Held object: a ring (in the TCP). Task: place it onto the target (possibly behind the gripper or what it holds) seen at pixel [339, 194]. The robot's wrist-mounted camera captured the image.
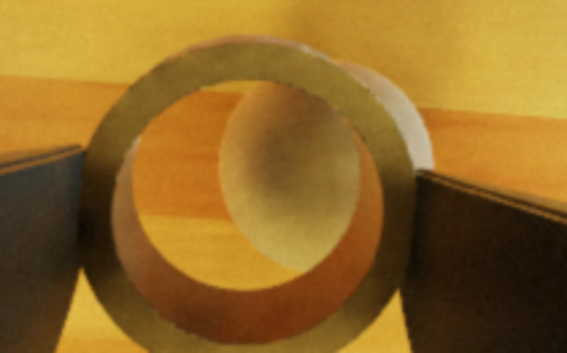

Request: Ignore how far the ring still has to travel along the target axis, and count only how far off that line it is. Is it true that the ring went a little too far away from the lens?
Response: No
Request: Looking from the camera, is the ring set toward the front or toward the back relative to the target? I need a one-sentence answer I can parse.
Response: It is set toward the front.
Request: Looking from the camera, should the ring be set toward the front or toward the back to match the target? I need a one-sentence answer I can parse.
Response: It should be set toward the back.
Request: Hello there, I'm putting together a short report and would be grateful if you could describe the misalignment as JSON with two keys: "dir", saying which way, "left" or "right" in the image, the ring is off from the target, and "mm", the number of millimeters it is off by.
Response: {"dir": "left", "mm": 12.8}
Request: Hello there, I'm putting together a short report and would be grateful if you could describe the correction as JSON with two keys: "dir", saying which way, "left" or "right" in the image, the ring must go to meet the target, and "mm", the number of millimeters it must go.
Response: {"dir": "right", "mm": 12.8}
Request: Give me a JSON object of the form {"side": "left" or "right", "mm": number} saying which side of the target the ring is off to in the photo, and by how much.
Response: {"side": "left", "mm": 12.8}
